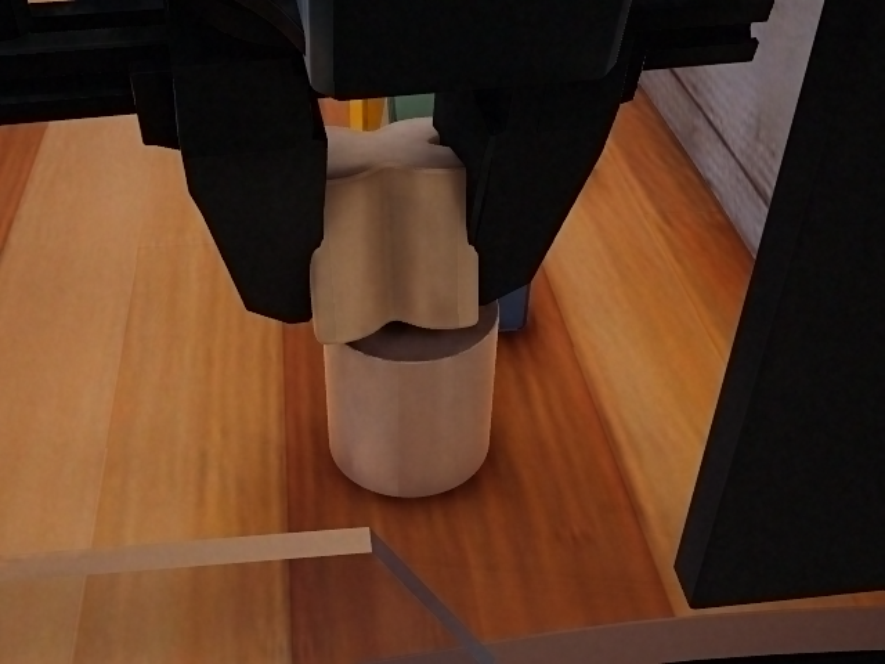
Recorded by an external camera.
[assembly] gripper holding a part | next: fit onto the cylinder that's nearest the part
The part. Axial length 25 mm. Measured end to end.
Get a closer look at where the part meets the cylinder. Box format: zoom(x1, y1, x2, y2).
zoom(230, 140, 660, 570)
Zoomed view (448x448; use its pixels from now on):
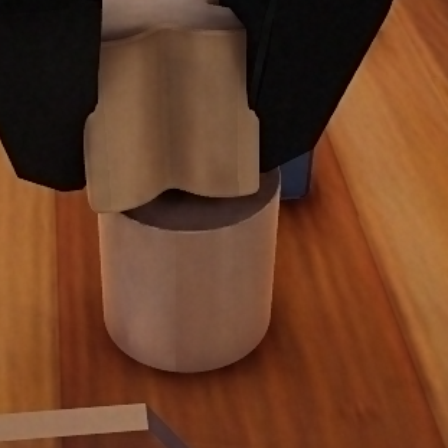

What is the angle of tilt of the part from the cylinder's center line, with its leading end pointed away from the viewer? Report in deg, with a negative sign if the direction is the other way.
-9.6

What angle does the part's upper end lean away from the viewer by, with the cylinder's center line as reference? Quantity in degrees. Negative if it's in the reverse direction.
9.6

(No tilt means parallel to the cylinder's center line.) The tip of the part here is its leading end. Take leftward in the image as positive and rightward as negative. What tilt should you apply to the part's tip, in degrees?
2.4°

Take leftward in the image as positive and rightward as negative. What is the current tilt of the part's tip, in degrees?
-2.4°

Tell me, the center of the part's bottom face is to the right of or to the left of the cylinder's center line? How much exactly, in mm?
3.9 mm left

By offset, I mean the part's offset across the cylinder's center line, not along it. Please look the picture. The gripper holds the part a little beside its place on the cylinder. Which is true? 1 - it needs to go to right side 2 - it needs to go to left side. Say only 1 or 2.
1

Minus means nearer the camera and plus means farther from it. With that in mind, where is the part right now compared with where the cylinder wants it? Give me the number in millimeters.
-4.2 mm

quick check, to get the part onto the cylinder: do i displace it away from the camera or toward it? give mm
away from the camera, 4.2 mm

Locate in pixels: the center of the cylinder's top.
(188, 171)

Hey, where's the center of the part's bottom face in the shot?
(163, 167)

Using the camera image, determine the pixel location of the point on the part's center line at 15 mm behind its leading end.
(159, 74)

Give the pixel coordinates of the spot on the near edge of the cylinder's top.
(189, 231)

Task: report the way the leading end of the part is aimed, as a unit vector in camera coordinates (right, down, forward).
[0.02, 0.88, 0.48]

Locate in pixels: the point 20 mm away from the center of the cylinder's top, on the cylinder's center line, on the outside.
(190, 60)

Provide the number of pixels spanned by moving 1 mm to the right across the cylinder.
6.4

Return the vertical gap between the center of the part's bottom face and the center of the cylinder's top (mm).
3.8

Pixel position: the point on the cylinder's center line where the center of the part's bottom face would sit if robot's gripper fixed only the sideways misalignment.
(189, 151)

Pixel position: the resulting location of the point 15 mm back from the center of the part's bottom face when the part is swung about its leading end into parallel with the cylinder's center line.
(163, 82)

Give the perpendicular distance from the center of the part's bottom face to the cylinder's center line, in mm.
5.7
